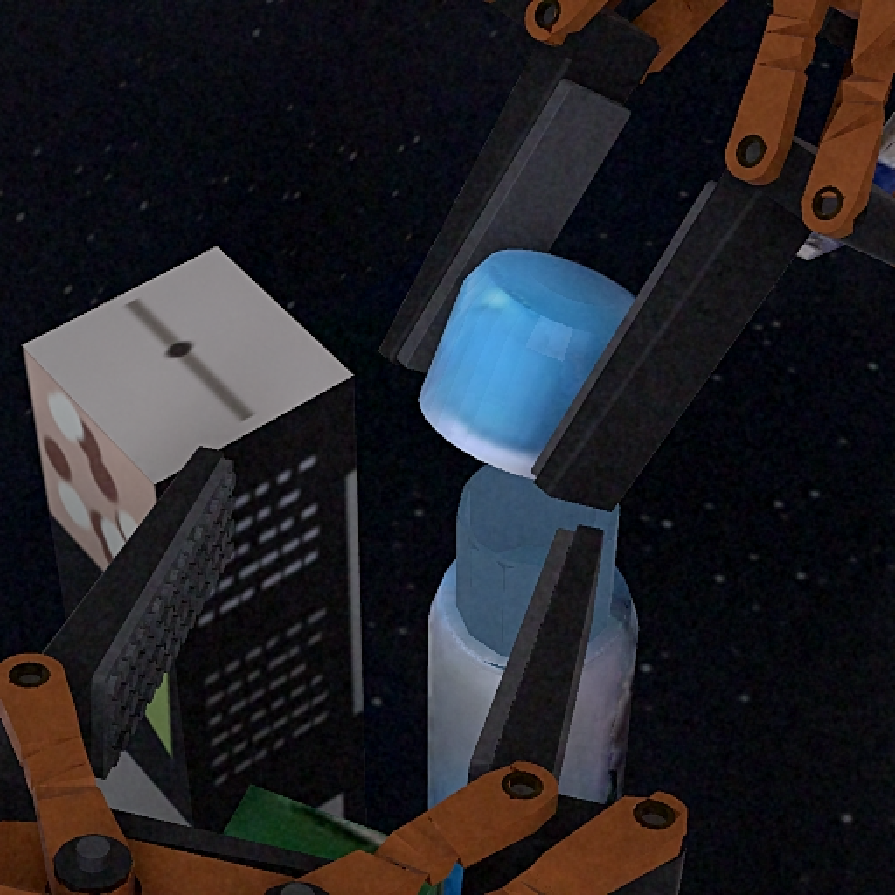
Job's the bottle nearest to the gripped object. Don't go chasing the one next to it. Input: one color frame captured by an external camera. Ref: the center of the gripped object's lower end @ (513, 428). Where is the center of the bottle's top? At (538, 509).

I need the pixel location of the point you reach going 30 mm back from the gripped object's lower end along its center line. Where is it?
(568, 292)

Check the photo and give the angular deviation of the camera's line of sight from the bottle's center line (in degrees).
41 degrees

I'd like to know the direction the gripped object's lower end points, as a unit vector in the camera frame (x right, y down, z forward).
[-0.33, 0.85, 0.42]

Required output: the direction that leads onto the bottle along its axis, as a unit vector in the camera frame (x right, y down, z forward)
[-0.01, 0.68, 0.73]

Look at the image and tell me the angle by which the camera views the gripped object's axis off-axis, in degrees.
66 degrees

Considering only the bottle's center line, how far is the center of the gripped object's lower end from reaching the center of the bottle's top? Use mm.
30.6 mm

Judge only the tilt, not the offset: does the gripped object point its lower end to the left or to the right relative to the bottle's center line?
Left

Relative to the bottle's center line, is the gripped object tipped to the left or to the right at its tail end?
Right

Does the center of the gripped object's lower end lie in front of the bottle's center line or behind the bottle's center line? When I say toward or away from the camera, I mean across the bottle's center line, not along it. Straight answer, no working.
In front

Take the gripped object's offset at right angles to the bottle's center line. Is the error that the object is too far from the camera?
No

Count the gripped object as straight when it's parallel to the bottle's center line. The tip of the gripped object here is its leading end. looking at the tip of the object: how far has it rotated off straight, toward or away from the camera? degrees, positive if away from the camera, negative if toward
-22°
